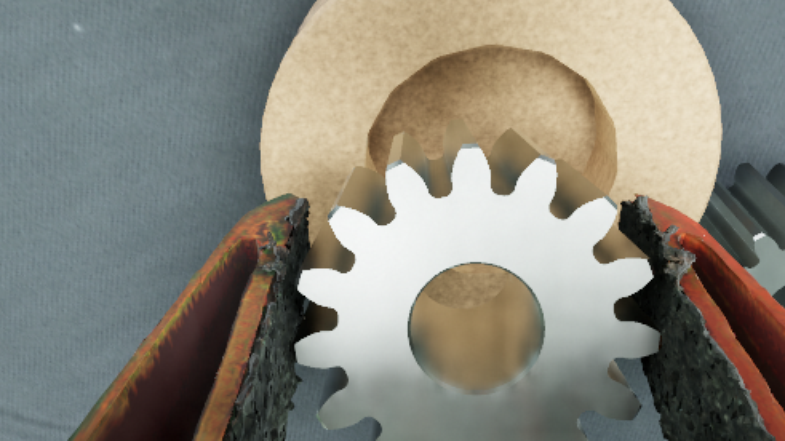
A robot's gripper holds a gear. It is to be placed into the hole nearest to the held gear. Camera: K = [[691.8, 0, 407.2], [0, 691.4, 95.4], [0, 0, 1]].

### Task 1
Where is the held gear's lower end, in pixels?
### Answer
(461, 259)
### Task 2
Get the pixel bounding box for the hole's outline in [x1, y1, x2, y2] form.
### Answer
[365, 46, 616, 273]
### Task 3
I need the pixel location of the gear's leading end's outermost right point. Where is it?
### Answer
(601, 231)
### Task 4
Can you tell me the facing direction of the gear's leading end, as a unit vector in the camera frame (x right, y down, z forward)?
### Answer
[0.01, -0.08, 1.00]
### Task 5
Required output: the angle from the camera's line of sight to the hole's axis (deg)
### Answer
27.5
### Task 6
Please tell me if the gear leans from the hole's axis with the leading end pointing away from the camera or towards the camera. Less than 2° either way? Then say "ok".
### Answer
away
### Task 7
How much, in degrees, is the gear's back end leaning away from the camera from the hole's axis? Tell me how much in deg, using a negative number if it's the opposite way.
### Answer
-16.1
